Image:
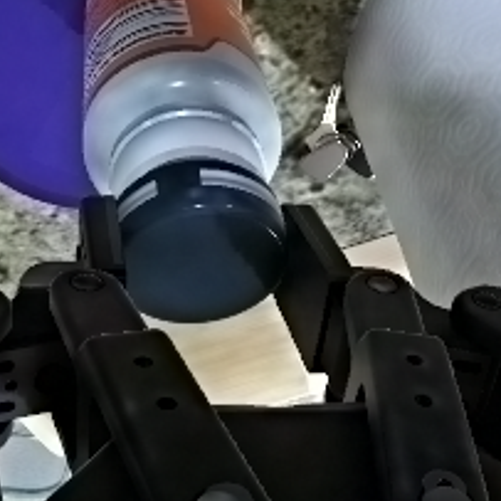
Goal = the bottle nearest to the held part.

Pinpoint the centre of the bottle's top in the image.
(192, 211)
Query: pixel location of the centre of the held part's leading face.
(194, 224)
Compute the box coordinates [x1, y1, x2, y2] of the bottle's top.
[112, 145, 271, 269]
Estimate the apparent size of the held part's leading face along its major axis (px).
173 px
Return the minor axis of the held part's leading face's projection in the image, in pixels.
121 px
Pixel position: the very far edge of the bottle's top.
(200, 268)
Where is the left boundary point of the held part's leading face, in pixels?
(108, 236)
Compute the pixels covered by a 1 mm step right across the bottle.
4.4
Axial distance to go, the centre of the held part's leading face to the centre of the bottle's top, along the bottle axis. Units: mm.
4.4 mm
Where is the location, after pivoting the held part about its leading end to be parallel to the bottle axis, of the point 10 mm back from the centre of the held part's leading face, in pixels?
(198, 255)
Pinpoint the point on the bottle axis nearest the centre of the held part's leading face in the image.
(194, 224)
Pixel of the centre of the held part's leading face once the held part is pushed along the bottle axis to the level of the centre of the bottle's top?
(192, 211)
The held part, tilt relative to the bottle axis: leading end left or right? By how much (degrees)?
Left, 1°
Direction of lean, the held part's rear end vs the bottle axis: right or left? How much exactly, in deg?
Right, 1°
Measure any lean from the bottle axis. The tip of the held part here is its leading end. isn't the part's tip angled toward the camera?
yes
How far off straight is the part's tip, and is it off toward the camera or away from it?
5°, toward the camera
